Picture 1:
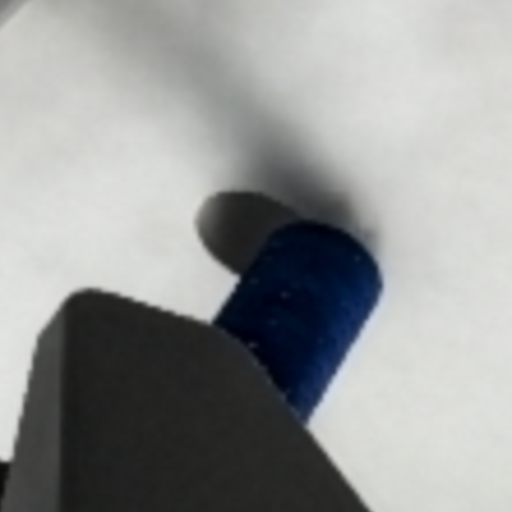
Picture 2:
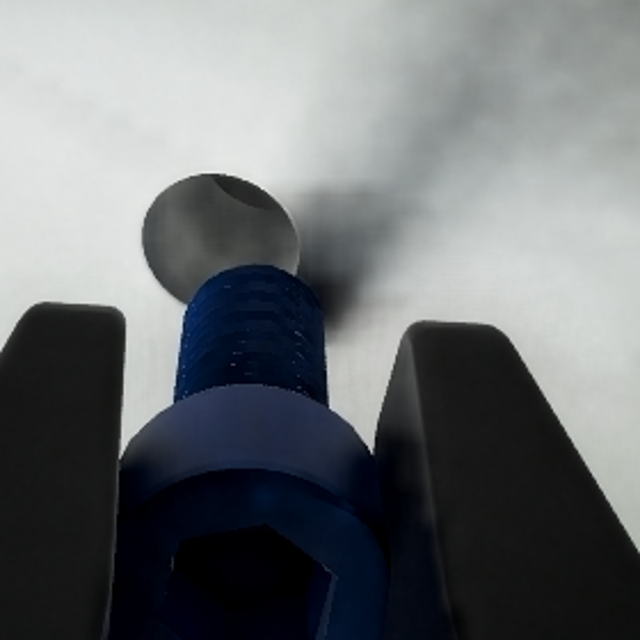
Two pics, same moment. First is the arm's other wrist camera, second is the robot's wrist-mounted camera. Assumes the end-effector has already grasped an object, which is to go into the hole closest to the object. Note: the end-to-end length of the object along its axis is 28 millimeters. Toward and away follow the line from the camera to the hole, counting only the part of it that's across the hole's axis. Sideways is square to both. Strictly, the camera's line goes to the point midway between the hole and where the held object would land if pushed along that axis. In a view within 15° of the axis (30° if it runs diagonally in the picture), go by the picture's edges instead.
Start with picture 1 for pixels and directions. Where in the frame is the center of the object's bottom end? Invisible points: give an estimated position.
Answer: (322, 269)

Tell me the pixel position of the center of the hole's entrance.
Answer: (259, 241)

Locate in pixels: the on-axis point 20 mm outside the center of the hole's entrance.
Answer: (143, 486)

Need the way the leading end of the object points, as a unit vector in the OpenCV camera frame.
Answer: [0.43, -0.41, 0.81]

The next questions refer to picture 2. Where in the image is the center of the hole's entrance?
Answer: (219, 247)

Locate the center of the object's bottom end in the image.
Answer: (253, 325)

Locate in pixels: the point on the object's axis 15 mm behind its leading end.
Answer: (249, 449)

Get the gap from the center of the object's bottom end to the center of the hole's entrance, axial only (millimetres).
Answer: 1.2

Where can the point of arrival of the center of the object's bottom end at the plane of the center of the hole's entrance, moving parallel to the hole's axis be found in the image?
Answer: (258, 314)

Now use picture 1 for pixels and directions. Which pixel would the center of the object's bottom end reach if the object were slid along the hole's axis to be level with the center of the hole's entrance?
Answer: (328, 256)

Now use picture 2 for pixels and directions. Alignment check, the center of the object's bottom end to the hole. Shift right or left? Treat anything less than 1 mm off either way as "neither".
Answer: Left

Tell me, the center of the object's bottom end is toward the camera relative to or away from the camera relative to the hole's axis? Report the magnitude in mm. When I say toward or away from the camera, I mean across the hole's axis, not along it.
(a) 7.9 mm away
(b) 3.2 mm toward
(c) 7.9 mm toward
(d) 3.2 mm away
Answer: d

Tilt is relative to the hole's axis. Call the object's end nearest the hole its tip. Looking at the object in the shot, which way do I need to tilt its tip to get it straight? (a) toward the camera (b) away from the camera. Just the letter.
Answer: a

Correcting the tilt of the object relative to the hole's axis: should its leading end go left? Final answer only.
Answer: No

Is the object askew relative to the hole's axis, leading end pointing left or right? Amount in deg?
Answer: 8 degrees left

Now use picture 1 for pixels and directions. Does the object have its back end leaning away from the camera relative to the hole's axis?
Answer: No

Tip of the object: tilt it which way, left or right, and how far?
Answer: 6° to the left
